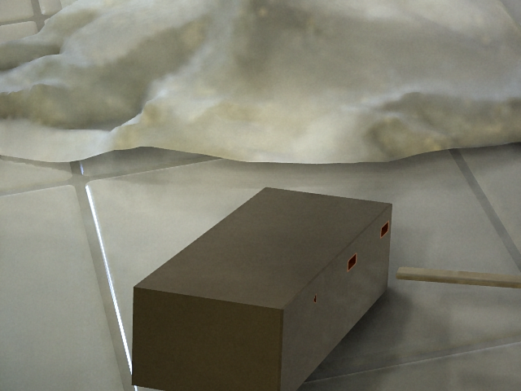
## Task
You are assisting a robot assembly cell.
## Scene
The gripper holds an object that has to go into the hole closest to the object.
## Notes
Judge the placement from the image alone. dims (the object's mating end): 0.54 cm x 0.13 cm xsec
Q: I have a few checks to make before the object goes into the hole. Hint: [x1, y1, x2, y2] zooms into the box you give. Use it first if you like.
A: [331, 170, 521, 360]
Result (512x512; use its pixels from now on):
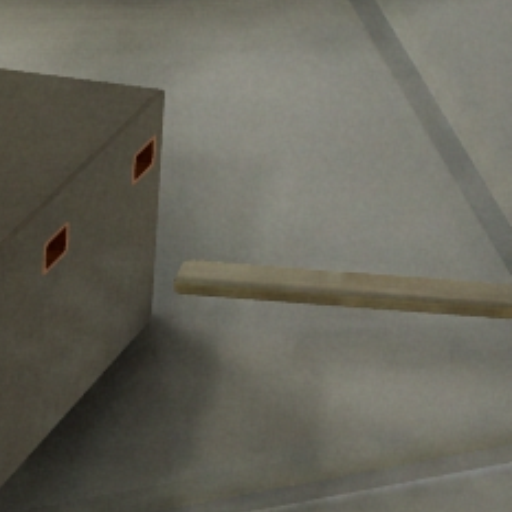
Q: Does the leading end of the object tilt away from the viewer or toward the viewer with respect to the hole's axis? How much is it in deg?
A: toward, 2°
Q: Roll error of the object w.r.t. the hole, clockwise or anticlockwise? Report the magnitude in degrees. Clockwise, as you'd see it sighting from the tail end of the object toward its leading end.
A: anticlockwise, 8°
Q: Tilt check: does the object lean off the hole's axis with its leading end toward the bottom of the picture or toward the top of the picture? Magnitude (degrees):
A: down, 4°
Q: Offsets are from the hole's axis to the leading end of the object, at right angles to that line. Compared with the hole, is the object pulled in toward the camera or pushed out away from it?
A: Pushed out
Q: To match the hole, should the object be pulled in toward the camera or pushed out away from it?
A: Pulled in
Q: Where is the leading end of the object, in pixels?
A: [178, 276]
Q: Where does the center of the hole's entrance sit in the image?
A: [56, 248]
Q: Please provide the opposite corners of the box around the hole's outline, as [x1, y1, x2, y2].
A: [44, 225, 66, 271]
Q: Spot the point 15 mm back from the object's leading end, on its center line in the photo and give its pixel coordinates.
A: [338, 288]
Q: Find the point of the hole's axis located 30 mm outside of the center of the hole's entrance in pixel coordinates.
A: [376, 293]
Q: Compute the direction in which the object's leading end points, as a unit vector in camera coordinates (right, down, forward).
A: [-0.96, -0.06, 0.28]
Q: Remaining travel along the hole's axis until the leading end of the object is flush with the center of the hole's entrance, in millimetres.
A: 9.6 mm
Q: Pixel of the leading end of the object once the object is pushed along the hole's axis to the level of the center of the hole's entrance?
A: [80, 262]
